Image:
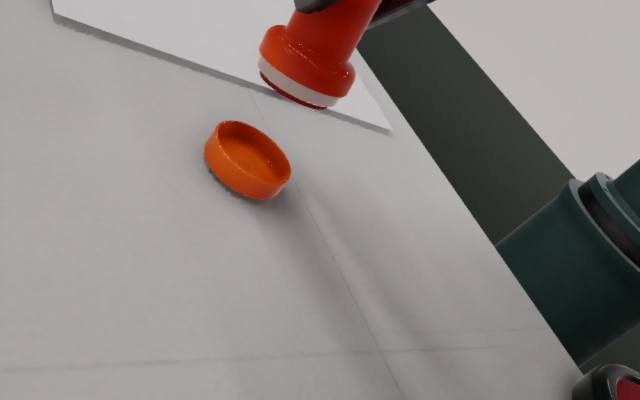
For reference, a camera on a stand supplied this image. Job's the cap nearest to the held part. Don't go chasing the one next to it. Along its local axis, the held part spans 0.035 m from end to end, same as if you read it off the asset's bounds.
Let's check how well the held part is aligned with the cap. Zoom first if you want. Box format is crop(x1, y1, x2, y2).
crop(140, 0, 450, 310)
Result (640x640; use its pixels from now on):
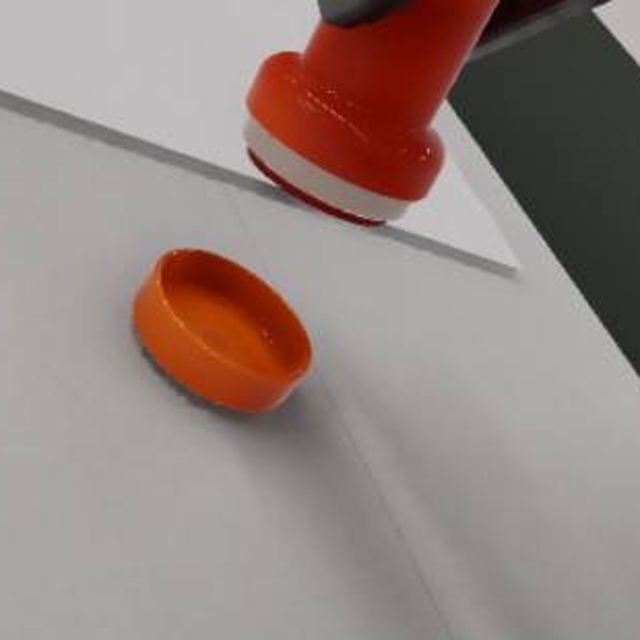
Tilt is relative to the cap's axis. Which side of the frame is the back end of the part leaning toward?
Left
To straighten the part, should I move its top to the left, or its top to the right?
Top to the right
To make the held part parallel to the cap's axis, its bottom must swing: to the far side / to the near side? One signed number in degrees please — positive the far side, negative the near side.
5
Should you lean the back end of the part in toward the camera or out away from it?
toward
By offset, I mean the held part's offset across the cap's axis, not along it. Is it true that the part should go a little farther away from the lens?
Yes
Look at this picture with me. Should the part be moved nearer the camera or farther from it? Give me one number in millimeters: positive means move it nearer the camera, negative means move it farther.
-1.1 mm
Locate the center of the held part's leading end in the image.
(318, 183)
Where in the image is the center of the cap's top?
(237, 311)
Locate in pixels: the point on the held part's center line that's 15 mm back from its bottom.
(373, 77)
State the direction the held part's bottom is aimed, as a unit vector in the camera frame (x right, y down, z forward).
[-0.47, 0.78, 0.41]
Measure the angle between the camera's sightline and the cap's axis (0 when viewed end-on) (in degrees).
61
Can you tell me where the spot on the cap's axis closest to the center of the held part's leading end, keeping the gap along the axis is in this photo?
(330, 188)
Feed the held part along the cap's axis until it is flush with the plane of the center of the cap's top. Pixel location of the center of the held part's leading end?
(224, 307)
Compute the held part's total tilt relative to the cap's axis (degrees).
11
